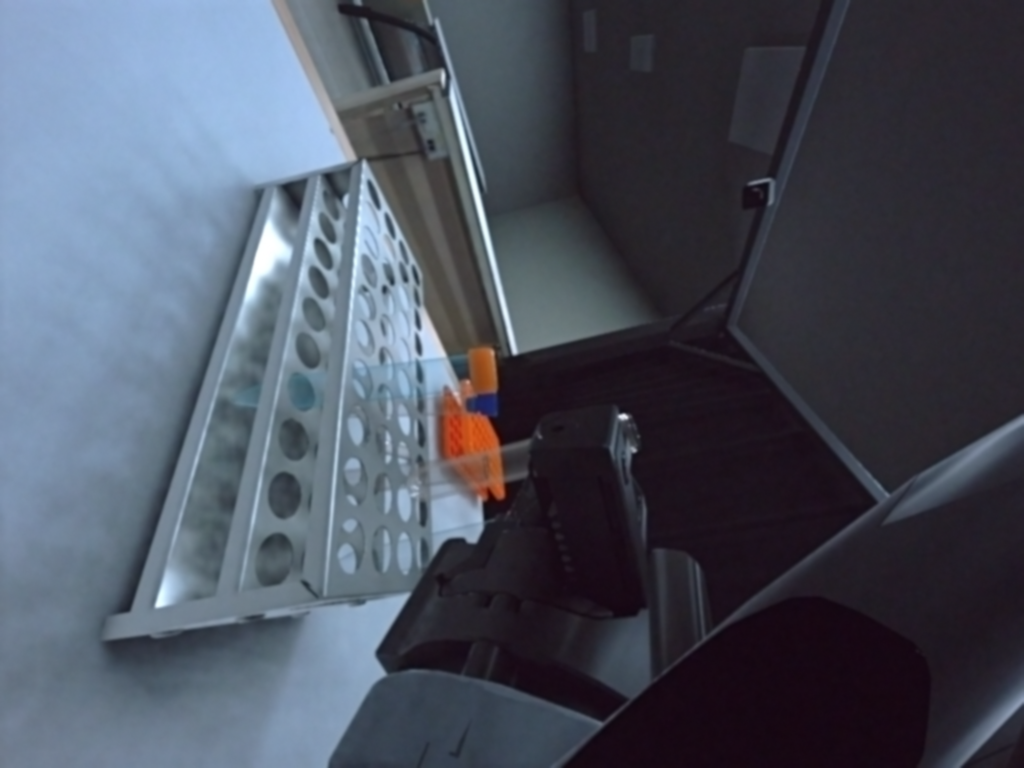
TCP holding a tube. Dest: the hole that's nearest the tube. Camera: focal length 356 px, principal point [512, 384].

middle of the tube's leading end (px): [408, 487]
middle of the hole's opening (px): [383, 493]
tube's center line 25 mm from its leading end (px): [461, 474]
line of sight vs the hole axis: 64°
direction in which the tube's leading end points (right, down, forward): [-0.96, 0.27, 0.13]
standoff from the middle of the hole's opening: 12 mm
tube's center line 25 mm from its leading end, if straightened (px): [463, 477]
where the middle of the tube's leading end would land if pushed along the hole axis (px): [382, 492]
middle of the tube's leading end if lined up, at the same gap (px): [410, 488]
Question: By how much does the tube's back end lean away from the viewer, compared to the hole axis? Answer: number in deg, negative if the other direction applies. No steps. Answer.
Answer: -4
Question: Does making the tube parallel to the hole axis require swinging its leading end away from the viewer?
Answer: no
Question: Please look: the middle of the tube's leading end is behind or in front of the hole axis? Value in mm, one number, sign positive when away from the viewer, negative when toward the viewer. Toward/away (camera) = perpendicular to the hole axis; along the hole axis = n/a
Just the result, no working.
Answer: -2
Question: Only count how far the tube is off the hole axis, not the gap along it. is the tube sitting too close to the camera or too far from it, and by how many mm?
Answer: too close to the camera, 2 mm
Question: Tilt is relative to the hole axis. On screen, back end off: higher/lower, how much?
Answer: Higher, 3°
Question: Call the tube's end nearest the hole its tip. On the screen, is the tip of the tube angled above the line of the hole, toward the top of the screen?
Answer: No
